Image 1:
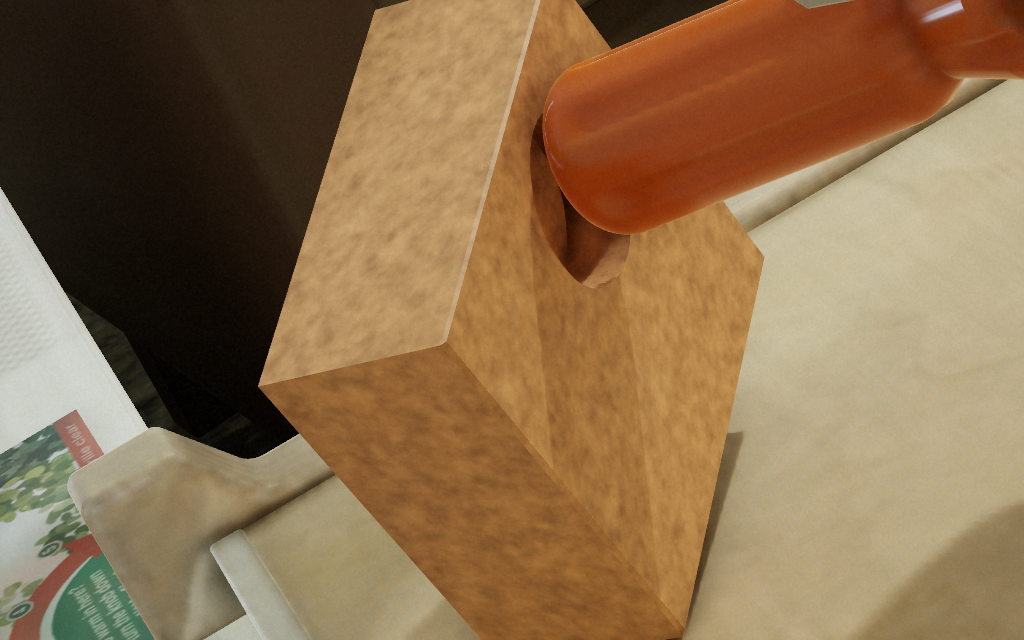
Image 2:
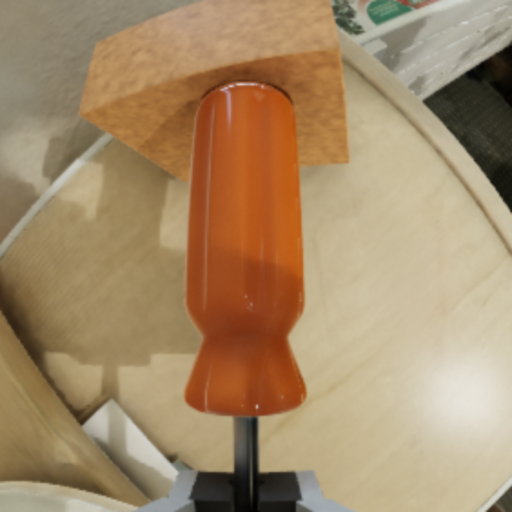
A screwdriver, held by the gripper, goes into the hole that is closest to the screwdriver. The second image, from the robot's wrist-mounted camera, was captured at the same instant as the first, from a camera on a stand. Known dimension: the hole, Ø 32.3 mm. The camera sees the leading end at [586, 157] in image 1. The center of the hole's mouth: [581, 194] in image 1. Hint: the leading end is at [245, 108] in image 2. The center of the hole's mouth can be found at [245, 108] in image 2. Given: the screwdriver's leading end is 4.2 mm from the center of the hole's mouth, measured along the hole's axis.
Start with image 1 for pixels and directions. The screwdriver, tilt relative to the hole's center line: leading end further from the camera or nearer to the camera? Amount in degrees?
further, 4°

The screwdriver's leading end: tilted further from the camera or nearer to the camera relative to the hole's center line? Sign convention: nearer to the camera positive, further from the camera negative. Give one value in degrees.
-4

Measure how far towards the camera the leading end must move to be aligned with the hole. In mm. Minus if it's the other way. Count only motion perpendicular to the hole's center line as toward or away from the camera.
-2.5

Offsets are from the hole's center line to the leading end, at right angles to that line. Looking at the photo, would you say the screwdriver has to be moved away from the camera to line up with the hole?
Yes

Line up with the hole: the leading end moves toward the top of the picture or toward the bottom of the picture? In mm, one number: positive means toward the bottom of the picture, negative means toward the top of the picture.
5.8

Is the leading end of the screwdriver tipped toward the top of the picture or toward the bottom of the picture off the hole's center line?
down
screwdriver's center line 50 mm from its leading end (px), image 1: [831, 58]
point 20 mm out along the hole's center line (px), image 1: [683, 169]
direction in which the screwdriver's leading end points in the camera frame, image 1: [-0.77, 0.30, 0.56]
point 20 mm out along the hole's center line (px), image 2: [245, 159]
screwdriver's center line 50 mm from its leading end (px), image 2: [244, 257]
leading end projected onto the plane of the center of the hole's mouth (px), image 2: [245, 97]
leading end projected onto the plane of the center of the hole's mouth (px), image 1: [565, 162]
